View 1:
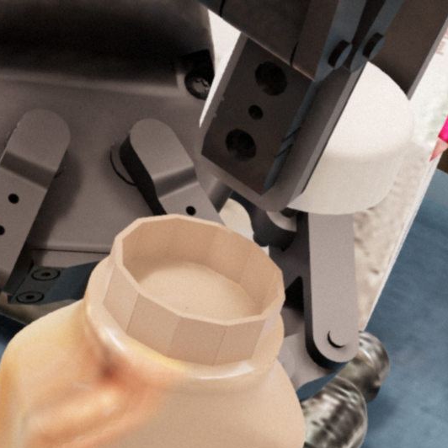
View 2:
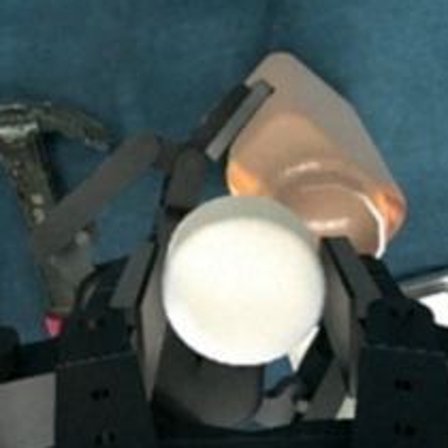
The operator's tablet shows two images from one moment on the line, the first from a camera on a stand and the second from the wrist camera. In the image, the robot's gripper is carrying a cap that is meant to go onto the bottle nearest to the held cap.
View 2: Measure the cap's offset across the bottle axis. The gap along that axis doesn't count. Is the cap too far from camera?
No

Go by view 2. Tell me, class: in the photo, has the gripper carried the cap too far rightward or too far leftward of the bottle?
It has carried it too far leftward.

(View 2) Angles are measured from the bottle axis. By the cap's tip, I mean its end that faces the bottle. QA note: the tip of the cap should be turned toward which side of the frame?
Right

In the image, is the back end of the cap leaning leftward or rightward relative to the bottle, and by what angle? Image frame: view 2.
Rightward, 3.1°
